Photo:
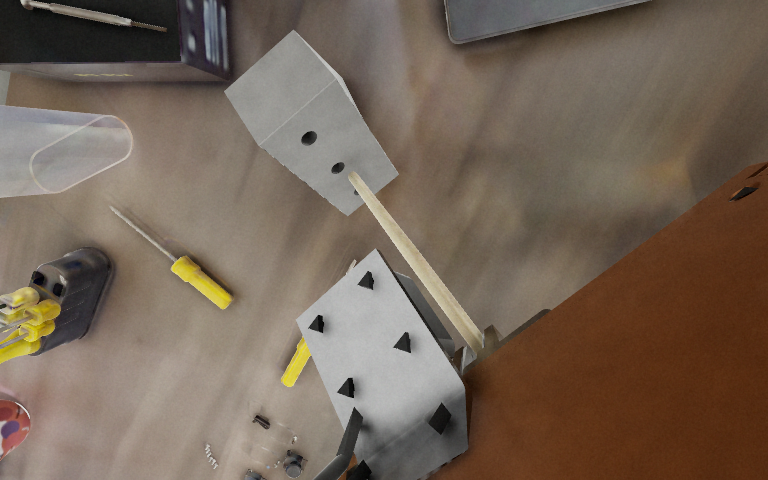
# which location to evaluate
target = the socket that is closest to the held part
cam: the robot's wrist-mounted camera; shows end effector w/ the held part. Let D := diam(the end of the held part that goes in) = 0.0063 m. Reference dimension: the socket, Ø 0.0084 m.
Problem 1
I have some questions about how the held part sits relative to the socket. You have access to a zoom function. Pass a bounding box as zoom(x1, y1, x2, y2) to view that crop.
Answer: zoom(300, 130, 400, 230)
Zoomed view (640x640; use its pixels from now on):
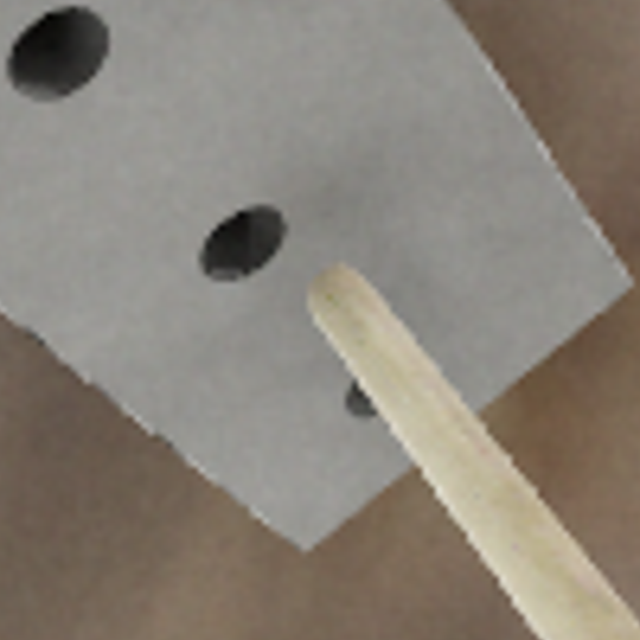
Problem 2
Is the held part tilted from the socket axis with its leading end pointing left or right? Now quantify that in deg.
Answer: 0°
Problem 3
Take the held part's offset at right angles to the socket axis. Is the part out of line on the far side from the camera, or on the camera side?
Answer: On the far side from the camera, 2 mm.
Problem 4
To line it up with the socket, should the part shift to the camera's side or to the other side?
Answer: the camera's side
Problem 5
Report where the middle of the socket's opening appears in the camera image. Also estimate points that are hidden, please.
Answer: [243, 244]
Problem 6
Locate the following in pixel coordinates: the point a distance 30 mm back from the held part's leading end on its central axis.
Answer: [510, 525]
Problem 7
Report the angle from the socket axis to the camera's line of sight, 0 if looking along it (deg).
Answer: 53°
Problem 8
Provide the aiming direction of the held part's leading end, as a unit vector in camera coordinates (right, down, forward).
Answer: [-0.54, -0.74, 0.40]
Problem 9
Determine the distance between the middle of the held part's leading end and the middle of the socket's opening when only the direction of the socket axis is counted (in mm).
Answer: 6 mm
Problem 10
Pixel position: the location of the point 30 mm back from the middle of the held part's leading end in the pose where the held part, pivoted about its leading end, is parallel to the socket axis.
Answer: [511, 523]
